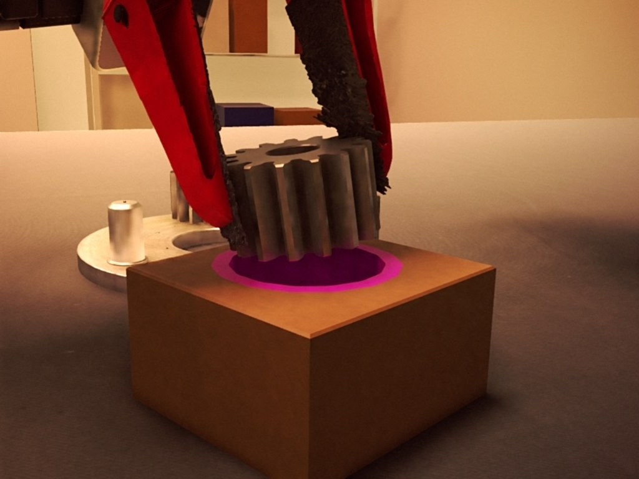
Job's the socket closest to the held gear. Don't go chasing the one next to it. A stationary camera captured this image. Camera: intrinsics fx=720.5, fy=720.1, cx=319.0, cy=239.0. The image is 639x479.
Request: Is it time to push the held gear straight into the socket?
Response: Not yet. Tilt the held gear's rear end 8° right, pivoting on its lower end. Move the held gear 0.001 m right. Then slide it straight in.
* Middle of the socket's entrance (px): (307, 262)
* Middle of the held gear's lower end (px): (305, 237)
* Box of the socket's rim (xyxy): [229, 242, 384, 286]
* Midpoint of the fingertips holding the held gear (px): (307, 203)
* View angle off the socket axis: 74°
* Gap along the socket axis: 0.007 m
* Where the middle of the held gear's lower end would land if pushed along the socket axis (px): (305, 262)
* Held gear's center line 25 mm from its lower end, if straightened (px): (306, 148)
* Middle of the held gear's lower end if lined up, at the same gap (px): (307, 237)
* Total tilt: 8°
